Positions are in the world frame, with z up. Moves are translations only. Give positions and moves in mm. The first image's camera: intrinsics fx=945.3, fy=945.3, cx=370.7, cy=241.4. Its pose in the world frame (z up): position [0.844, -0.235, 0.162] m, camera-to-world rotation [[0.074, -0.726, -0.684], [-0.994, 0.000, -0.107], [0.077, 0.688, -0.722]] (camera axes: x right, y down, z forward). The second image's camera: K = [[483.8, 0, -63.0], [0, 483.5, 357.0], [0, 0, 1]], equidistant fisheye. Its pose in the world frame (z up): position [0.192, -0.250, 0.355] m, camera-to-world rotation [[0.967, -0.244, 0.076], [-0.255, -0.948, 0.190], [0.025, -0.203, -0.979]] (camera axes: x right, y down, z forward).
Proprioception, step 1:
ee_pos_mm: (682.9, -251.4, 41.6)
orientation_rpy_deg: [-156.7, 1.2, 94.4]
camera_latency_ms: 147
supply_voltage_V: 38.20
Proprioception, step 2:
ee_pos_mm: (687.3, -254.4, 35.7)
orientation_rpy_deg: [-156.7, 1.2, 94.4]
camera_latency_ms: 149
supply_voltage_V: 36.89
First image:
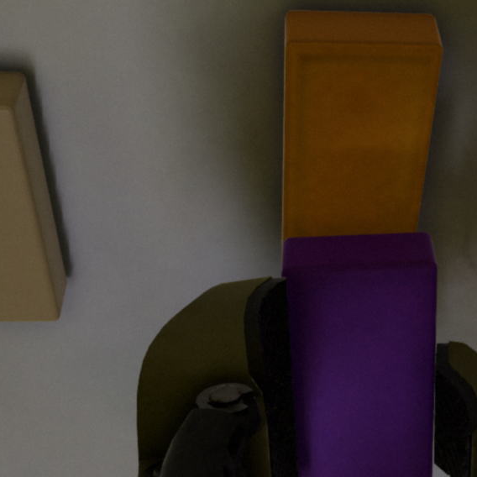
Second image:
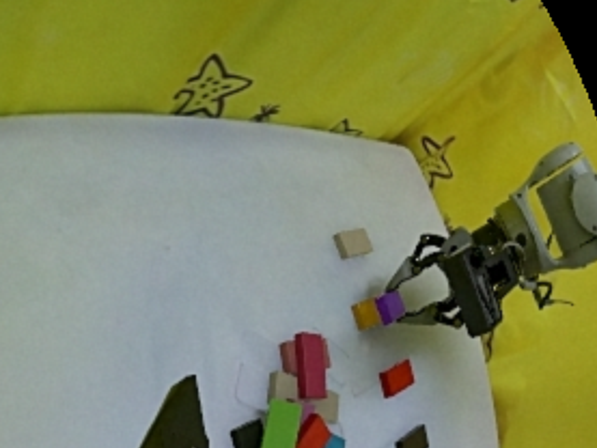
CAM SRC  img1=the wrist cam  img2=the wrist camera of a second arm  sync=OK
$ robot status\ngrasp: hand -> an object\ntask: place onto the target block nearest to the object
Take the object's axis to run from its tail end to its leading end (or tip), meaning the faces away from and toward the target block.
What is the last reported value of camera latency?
149 ms
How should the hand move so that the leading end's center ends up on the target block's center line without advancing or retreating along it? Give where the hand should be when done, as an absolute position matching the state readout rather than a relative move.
(706.2, -252.6, 35.7)
